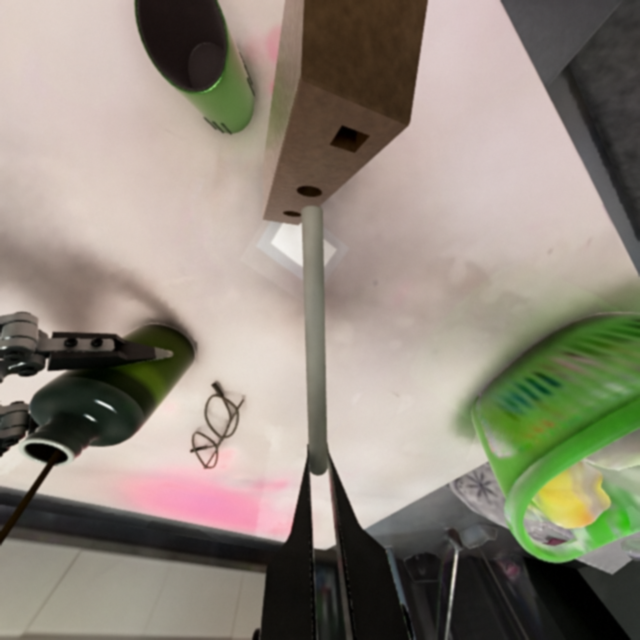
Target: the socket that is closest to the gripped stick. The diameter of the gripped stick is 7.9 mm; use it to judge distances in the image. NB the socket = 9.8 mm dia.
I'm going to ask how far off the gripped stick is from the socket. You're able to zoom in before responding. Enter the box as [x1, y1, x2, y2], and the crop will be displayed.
[240, 130, 390, 280]
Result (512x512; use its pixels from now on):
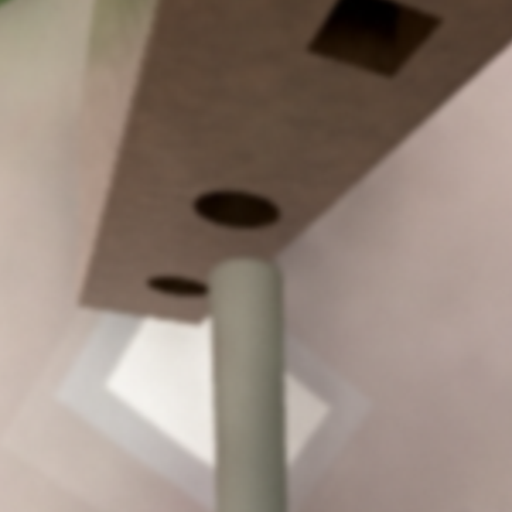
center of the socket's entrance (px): (237, 210)
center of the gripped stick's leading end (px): (245, 272)
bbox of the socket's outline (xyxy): [192, 190, 281, 228]
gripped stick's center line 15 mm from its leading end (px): (249, 417)
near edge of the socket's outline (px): (237, 191)
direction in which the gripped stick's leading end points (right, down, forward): [-0.02, -0.99, -0.11]
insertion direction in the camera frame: [0.07, -0.97, -0.22]
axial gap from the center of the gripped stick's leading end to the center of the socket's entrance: 7.4 mm
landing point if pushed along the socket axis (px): (250, 195)
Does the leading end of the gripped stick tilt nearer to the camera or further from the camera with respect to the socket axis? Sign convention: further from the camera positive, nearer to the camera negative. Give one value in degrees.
+7
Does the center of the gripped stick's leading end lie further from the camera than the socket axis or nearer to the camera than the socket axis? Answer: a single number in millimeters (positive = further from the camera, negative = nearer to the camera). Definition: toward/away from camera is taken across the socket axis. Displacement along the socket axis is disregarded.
-4.3
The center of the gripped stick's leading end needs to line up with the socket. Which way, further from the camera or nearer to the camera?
further
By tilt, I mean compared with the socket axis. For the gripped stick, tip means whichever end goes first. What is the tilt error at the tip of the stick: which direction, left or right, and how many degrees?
Left, 5°
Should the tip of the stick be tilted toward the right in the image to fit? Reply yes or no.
yes
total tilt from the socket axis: 9°
